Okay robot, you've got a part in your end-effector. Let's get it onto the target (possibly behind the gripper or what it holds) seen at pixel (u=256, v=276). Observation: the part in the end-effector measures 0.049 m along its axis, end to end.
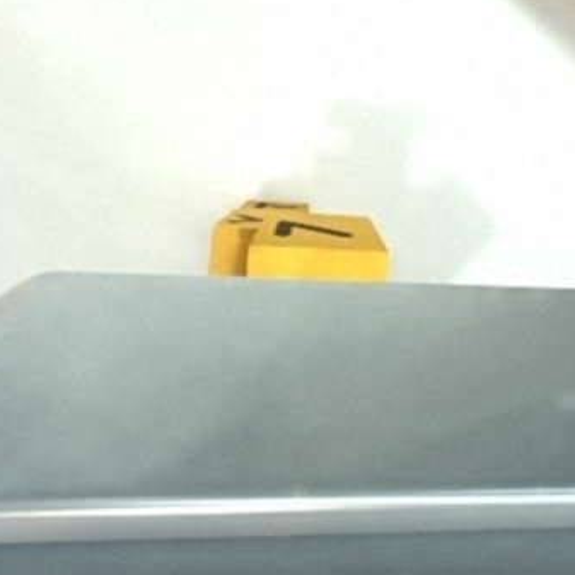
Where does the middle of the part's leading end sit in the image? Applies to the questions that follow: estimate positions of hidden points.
[315, 264]
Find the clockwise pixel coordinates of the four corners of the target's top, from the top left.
[213, 225], [308, 231], [298, 327], [202, 323]
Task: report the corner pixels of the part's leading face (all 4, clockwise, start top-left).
[268, 210], [369, 216], [361, 316], [260, 312]
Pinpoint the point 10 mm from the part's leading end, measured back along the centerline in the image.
[315, 272]
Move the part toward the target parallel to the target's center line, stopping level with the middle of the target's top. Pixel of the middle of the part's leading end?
[314, 253]
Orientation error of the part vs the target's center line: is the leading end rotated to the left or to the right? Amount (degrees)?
1° right
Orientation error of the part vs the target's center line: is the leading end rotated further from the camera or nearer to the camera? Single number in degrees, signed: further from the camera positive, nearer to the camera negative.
-3
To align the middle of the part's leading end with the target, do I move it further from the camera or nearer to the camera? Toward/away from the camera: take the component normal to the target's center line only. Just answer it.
further
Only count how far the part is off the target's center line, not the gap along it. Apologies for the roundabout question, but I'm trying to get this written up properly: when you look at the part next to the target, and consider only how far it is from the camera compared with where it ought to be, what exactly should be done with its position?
Move it farther from the camera
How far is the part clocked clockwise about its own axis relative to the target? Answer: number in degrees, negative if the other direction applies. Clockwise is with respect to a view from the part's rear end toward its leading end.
-1
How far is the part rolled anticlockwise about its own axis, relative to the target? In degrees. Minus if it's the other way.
1
